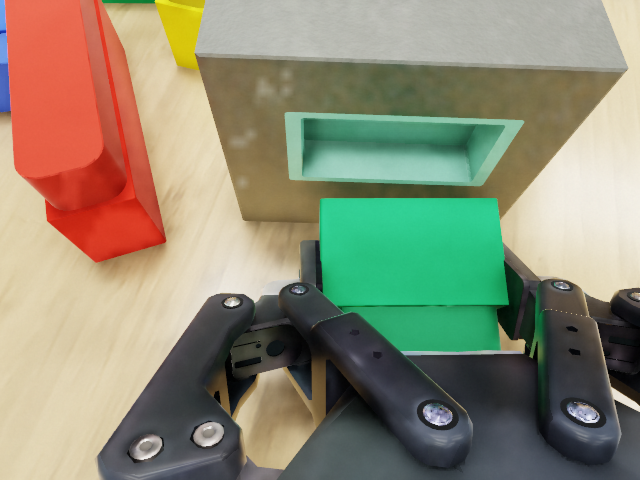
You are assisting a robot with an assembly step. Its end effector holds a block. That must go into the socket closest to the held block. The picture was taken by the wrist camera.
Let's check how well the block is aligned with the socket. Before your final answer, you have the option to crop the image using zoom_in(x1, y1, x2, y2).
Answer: zoom_in(190, 20, 550, 380)
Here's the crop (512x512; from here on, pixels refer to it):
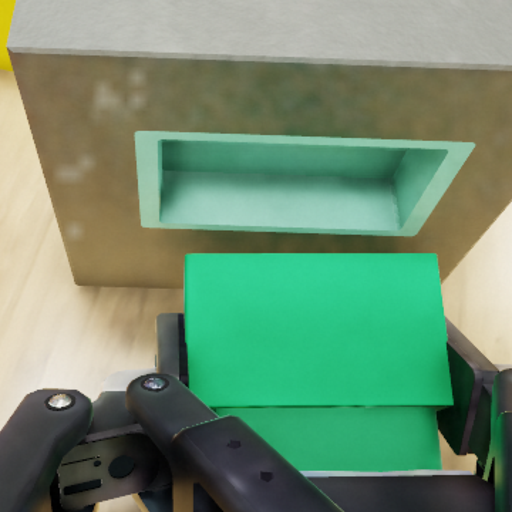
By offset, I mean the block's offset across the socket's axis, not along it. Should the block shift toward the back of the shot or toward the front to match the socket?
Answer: Toward the front
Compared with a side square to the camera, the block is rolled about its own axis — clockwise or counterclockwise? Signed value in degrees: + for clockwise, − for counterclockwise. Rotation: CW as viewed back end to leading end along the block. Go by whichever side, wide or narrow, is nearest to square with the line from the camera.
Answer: +12
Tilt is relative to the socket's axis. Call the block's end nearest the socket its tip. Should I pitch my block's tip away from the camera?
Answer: Yes.
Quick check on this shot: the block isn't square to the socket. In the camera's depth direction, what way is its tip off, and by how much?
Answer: Toward the camera, 10°
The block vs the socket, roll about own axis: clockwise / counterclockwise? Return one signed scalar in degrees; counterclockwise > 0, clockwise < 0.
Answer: +1
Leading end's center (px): (299, 274)
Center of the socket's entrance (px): (290, 189)
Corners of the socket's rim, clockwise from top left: (157, 139), (450, 149), (400, 230), (159, 222)
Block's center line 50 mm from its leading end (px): (311, 462)
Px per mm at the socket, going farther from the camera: 2.5
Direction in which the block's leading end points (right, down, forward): [-0.01, -0.96, 0.28]
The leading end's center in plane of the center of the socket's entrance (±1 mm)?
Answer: No
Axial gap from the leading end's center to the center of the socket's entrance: 9.1 mm
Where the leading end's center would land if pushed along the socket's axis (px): (297, 245)
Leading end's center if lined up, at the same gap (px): (292, 221)
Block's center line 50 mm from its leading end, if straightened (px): (311, 458)
